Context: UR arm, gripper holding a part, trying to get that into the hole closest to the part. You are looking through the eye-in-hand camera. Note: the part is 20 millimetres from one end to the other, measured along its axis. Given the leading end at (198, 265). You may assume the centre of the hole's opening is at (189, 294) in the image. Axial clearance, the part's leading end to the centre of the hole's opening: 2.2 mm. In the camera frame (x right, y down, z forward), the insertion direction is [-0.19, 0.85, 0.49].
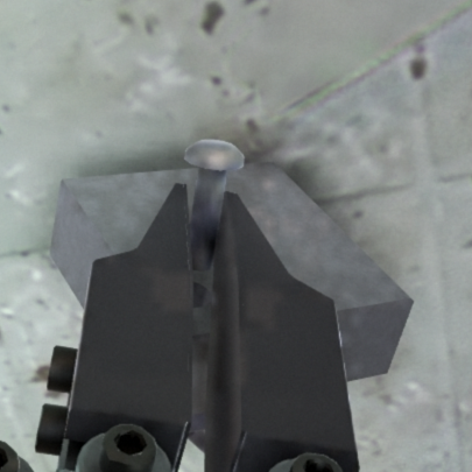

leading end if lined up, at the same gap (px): (192, 282)
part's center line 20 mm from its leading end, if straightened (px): (224, 155)
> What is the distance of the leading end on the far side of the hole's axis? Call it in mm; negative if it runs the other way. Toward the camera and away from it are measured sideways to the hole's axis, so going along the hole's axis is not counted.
5.2
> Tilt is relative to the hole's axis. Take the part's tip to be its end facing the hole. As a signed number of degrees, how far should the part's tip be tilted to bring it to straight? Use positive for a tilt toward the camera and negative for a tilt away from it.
-9°
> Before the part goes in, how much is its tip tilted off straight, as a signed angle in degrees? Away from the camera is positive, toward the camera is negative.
-9°
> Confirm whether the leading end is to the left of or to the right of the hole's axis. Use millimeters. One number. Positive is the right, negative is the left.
0.3
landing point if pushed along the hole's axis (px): (195, 276)
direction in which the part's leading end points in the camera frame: [-0.13, 0.93, 0.35]
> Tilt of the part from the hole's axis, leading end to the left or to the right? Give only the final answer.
right
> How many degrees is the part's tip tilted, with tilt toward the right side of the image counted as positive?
4°
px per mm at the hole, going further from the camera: 3.7
